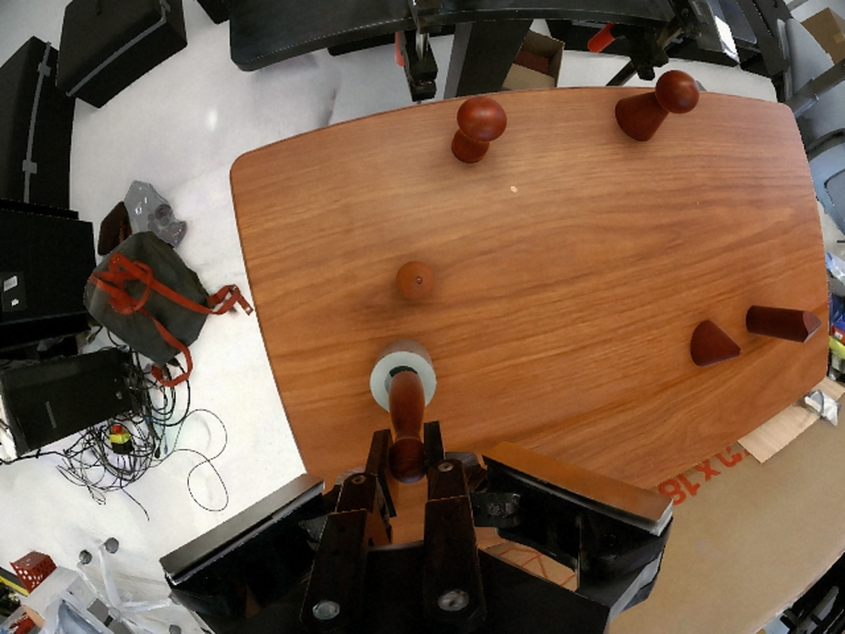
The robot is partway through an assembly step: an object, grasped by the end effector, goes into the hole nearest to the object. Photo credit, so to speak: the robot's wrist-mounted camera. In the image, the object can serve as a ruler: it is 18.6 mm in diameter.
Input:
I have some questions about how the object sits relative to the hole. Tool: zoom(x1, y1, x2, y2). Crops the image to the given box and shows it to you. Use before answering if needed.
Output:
zoom(340, 330, 480, 470)
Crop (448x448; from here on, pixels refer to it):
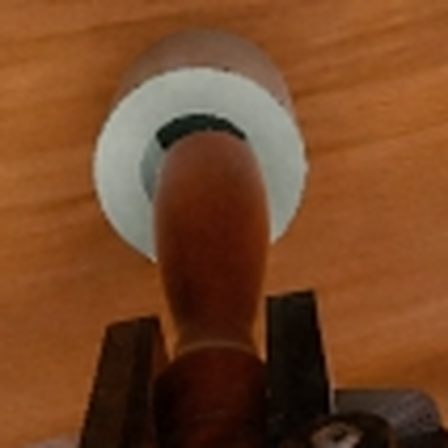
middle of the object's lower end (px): (209, 175)
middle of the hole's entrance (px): (199, 171)
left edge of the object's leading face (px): (157, 174)
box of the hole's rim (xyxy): [140, 114, 258, 227]
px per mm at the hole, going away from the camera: 5.6
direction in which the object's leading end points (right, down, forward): [-0.06, -0.31, 0.95]
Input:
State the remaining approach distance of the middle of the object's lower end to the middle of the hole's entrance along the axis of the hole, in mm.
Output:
Can't tell exactly at this size: probably 0 to 6 mm. A closer look would settle it.
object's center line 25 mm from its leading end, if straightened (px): (208, 221)
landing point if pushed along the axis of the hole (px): (209, 171)
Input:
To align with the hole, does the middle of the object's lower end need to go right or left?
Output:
left
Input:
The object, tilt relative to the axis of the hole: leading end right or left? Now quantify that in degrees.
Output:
1.7° left
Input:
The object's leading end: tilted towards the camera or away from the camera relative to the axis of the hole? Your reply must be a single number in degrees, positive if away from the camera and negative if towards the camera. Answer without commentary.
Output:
-12.4
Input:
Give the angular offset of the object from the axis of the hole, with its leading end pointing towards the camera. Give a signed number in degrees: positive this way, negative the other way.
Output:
12.4
